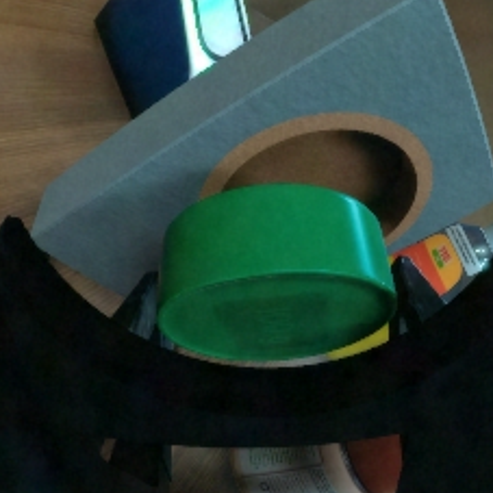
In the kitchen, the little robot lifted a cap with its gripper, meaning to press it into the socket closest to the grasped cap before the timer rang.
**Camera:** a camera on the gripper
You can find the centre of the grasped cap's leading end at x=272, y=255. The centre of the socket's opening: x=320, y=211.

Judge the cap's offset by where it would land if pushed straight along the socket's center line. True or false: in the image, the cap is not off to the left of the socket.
False
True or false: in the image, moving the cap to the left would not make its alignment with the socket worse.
False
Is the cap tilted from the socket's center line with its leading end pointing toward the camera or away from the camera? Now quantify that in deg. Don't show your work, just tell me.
Toward, 3°
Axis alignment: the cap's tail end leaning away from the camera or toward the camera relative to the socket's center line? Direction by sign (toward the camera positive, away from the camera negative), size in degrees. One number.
-3
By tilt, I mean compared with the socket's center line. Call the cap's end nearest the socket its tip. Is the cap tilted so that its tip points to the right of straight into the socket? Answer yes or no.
yes
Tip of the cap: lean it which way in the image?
Left
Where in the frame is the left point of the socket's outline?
x=219, y=231
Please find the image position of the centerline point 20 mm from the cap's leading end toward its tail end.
x=276, y=315
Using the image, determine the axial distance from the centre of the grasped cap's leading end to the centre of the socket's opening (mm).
14.6 mm
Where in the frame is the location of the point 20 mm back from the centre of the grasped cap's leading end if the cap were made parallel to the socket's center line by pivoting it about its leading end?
x=280, y=313
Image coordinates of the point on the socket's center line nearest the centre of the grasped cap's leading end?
x=329, y=246
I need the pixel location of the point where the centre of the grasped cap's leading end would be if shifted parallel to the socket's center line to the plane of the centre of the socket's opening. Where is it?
x=266, y=219
